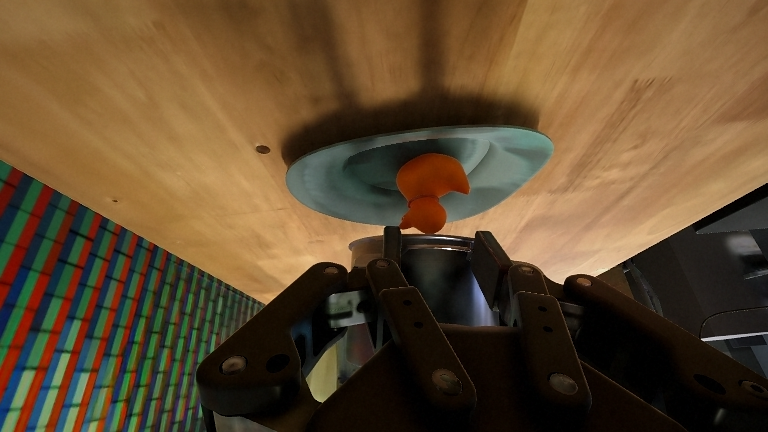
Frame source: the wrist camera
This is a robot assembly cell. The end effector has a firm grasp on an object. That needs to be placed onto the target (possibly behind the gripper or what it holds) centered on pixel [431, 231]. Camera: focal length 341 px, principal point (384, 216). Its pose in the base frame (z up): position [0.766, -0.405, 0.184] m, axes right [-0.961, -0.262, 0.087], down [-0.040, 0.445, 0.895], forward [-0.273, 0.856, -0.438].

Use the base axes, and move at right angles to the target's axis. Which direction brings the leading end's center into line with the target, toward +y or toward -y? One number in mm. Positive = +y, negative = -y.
-4
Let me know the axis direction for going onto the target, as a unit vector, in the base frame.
[0.00, 0.00, -1.00]
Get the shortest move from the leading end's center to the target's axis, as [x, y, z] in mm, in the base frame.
[-6.1, -4.4, 0.0]
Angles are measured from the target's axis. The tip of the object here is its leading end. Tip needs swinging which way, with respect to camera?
Away from the camera.
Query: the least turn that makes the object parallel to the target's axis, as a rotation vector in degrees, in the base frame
[12, -4, 0]
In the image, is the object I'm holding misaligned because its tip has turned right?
Yes
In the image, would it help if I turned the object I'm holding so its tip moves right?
No
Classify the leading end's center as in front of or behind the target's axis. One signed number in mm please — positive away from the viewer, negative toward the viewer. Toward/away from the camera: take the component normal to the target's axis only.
1
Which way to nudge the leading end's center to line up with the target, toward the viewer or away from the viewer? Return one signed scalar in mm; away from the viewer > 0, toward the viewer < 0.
-1
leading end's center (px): (422, 249)
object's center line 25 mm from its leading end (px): (422, 288)
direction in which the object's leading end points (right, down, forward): [0.04, -0.96, 0.27]
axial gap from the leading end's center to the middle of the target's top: 11 mm
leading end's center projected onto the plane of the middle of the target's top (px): (420, 233)
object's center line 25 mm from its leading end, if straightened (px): (428, 287)
